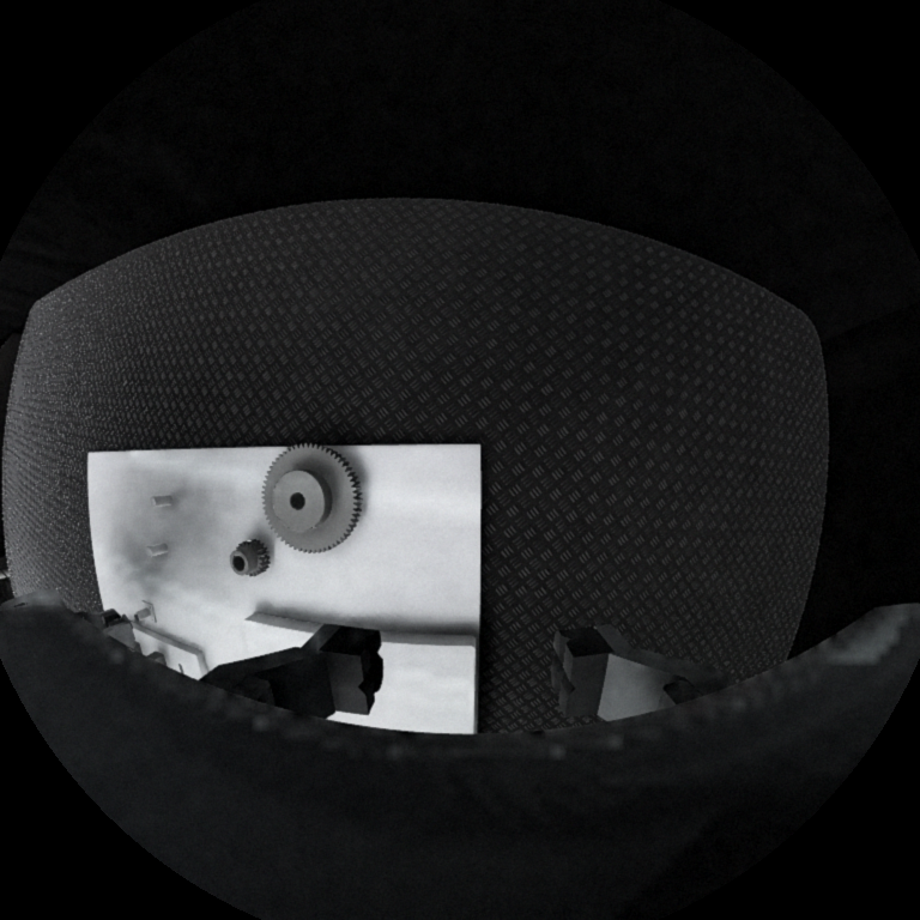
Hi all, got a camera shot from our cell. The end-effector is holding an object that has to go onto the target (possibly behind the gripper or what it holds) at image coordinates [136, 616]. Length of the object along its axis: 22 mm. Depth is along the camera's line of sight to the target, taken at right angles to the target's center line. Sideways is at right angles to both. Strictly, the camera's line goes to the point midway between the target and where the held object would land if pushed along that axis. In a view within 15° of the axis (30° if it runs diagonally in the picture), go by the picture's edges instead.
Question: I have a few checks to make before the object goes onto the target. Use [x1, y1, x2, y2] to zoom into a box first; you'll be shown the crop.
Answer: [80, 570, 200, 690]
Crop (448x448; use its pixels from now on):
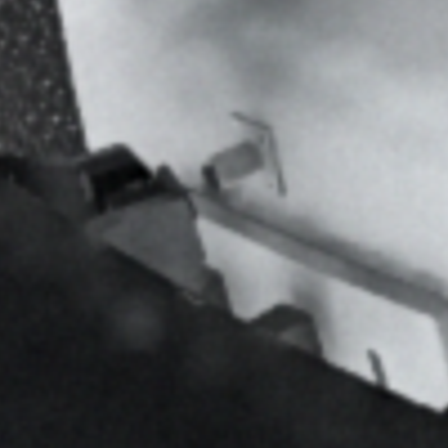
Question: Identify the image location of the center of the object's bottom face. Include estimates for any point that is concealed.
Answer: (181, 191)
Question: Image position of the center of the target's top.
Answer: (210, 174)
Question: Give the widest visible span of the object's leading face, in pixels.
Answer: 67 px
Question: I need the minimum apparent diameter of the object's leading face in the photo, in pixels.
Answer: 9 px
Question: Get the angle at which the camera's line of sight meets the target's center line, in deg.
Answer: 61 deg
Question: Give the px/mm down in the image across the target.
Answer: 4.5
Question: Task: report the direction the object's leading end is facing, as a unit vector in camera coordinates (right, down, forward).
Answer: [0.26, -0.22, 0.94]
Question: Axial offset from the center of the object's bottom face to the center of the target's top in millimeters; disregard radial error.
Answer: 11.1 mm
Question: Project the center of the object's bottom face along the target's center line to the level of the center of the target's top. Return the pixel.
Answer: (214, 177)
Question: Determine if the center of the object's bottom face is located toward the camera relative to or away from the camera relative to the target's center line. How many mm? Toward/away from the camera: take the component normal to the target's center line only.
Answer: Hard to tell from this view: probably between 6.0 mm toward and 5.0 mm away. A closer look or another angle would help.
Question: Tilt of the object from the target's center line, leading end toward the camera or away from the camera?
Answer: toward
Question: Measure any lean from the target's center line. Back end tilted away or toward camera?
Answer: away
